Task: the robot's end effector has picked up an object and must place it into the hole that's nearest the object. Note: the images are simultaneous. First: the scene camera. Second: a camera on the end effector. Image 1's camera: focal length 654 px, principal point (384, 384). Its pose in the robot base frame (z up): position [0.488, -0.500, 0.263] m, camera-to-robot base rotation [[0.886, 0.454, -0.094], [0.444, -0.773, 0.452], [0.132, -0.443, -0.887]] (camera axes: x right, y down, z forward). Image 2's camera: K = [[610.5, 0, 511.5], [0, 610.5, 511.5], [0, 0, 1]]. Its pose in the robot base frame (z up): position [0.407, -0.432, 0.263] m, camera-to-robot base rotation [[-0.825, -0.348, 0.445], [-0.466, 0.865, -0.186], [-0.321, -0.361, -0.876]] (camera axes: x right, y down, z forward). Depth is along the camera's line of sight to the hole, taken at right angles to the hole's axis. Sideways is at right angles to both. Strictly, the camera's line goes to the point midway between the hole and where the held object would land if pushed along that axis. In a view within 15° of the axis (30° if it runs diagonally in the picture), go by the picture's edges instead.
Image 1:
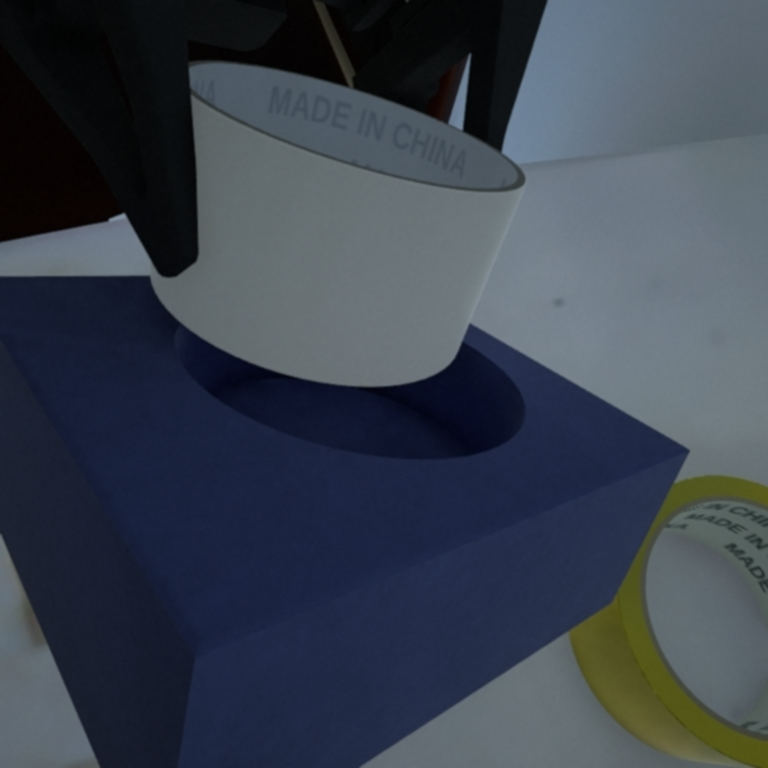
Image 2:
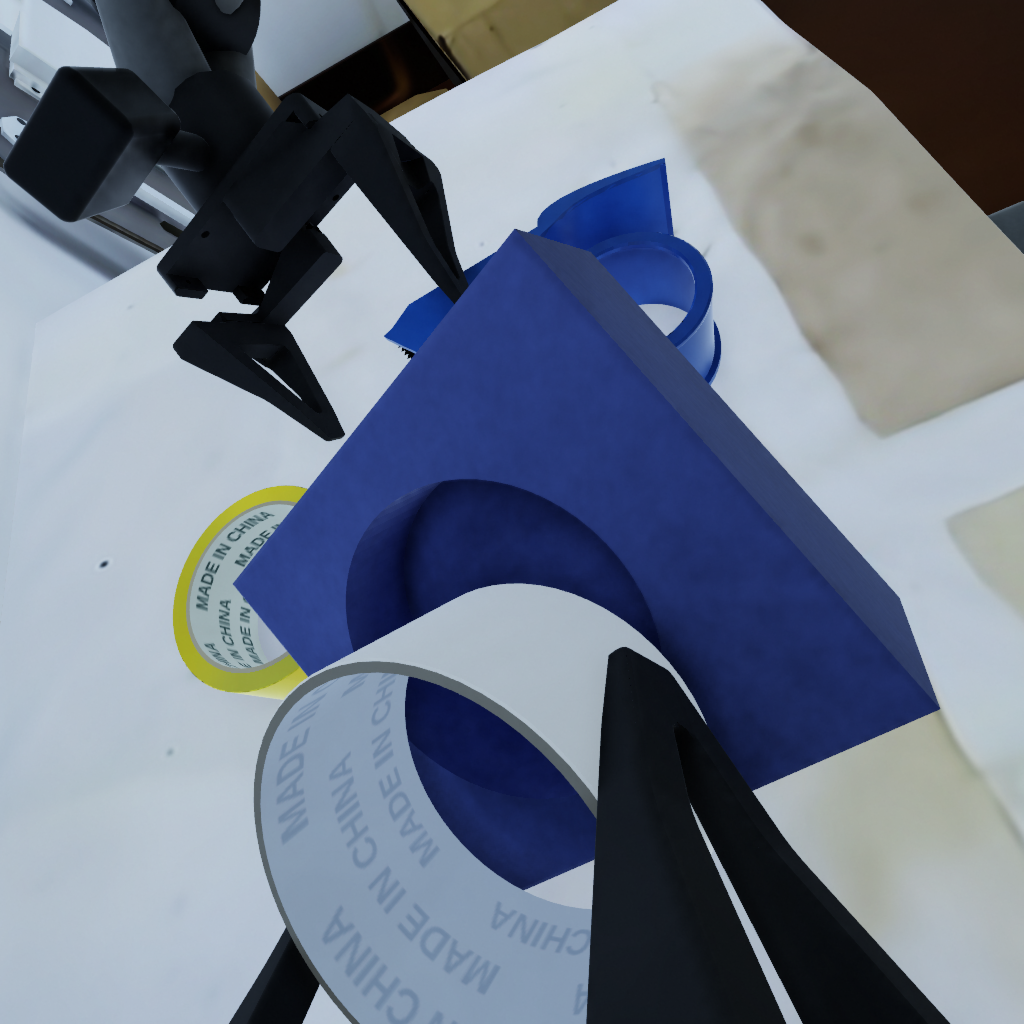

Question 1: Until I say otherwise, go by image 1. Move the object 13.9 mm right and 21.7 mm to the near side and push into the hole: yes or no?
No. Swing the object's rear end 3.2° left and 6.7° to the far side, pivoting on its leading end. Then make that move, and push it straight in.
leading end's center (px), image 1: (313, 296)
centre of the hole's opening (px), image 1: (356, 360)
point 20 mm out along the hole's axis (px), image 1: (375, 280)
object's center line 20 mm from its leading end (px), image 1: (331, 224)
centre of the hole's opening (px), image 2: (487, 648)
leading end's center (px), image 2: (538, 753)
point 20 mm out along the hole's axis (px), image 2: (445, 694)
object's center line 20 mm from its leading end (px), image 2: (496, 804)
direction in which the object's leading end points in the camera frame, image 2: [0.46, -0.16, 0.87]
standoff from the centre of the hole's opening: 5.7 mm
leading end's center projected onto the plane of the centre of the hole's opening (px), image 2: (547, 738)
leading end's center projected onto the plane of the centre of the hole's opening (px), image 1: (309, 316)
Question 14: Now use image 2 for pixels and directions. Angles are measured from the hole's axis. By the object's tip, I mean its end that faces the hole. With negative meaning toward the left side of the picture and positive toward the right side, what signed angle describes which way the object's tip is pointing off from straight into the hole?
+6.4°
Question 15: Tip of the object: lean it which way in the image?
Left
